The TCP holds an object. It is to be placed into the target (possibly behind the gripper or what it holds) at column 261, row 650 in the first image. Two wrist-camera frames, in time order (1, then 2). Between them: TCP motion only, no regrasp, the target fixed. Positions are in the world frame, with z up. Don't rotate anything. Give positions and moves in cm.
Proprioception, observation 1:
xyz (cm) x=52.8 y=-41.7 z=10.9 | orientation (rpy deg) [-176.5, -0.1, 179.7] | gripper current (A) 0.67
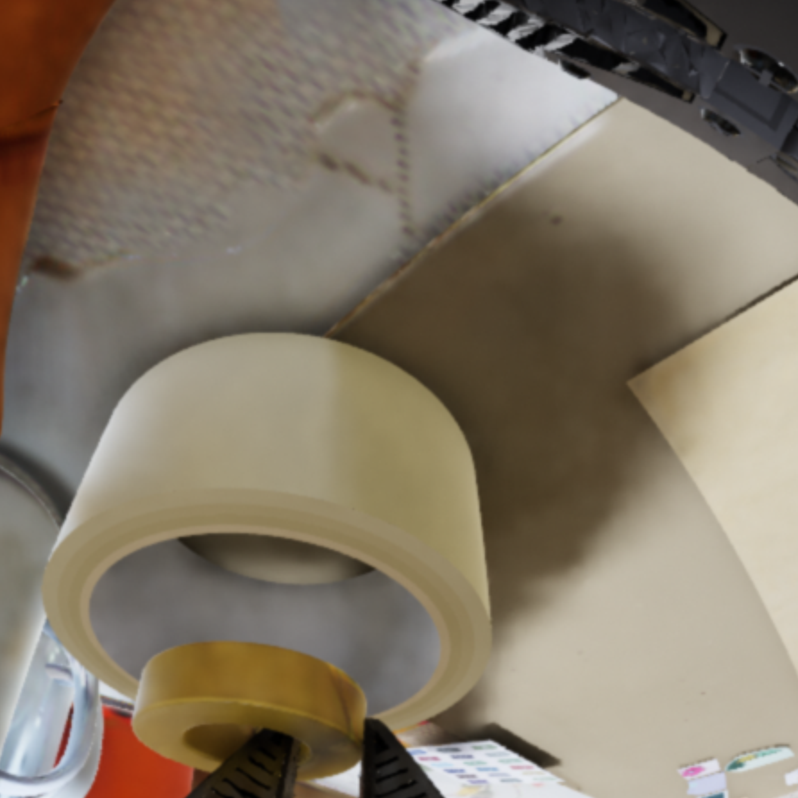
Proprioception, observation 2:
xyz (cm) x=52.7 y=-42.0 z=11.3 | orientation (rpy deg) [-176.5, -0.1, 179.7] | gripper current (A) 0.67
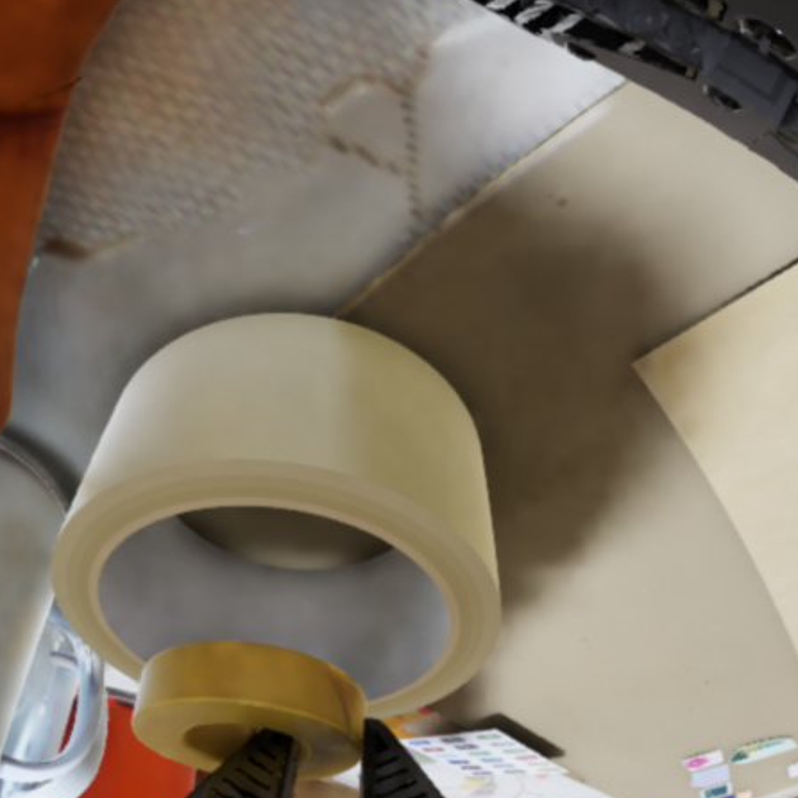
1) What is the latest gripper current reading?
0.67 A
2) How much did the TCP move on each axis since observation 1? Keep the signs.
x=-0.1 y=-0.3 z=0.4
